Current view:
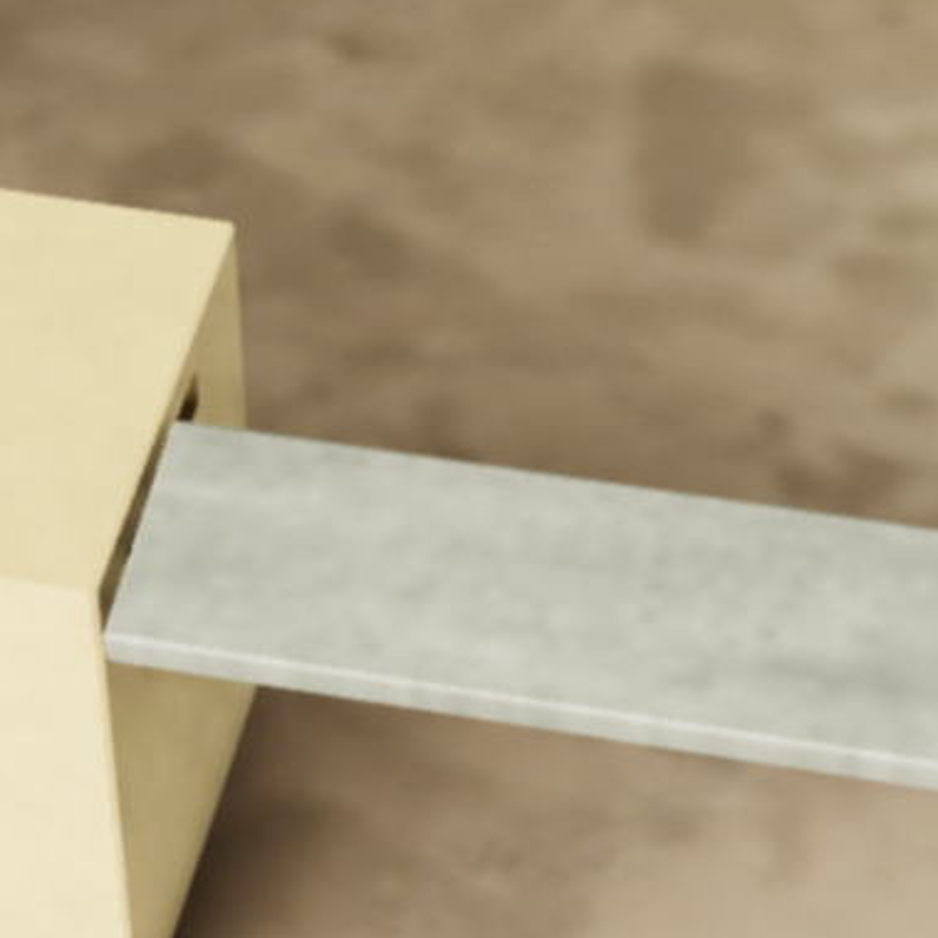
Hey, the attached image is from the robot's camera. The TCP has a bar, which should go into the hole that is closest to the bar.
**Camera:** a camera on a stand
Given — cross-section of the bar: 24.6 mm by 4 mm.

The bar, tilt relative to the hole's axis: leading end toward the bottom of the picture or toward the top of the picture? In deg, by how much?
1 degree down
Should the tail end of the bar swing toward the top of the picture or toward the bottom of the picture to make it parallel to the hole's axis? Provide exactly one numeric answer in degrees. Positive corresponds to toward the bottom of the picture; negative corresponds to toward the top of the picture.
1
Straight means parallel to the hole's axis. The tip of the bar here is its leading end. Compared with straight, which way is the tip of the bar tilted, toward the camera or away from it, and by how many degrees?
Away from the camera, 2°
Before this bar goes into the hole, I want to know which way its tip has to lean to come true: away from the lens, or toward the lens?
Toward the lens
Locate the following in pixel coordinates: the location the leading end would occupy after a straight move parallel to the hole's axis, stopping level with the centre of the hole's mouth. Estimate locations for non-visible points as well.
(123, 535)
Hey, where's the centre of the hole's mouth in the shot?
(161, 480)
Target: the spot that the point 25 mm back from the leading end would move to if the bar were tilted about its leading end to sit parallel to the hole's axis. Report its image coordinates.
(412, 581)
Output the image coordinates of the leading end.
(139, 538)
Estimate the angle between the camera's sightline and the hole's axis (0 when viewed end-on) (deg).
77
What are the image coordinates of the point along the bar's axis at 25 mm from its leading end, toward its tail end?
(411, 578)
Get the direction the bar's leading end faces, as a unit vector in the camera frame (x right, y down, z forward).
[-0.97, -0.14, 0.21]
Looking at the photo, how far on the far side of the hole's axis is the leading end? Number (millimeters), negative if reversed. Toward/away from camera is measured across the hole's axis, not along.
-12
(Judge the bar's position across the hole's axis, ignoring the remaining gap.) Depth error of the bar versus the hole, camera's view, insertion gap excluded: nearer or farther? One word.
nearer
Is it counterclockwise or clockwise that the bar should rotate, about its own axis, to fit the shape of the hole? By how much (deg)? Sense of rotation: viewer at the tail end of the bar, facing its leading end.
8 degrees clockwise
